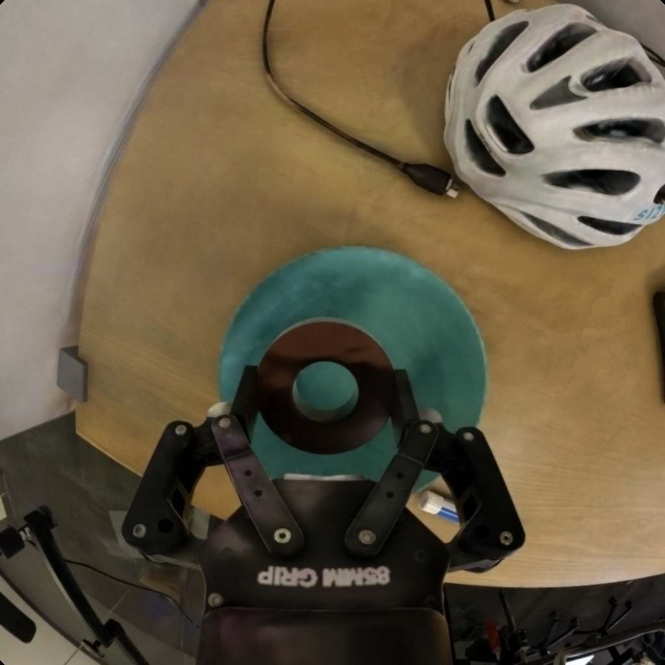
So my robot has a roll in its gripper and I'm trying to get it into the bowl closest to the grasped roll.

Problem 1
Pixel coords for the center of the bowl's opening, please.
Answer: [349, 391]
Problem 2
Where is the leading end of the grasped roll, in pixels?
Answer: [325, 381]
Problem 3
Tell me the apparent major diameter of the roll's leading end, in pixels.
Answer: 129 px
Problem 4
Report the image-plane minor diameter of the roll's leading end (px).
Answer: 122 px
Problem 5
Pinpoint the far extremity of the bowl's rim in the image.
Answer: [306, 497]
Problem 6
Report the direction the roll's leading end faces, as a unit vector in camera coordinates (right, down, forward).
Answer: [-0.01, -0.18, 0.98]
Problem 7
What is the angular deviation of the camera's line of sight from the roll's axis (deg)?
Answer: 19 deg
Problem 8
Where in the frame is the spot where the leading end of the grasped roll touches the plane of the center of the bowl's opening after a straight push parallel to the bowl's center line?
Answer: [327, 378]
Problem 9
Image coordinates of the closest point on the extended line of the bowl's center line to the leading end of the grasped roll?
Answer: [348, 395]
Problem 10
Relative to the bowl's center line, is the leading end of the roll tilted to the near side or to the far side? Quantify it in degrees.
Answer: Near side, 2 deg
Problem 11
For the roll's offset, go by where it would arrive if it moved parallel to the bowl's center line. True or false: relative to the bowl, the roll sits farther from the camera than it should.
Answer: False
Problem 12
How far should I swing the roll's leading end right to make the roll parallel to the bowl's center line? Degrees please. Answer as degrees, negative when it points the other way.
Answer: 8
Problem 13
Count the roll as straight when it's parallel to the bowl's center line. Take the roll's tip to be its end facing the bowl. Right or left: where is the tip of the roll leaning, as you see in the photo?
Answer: left
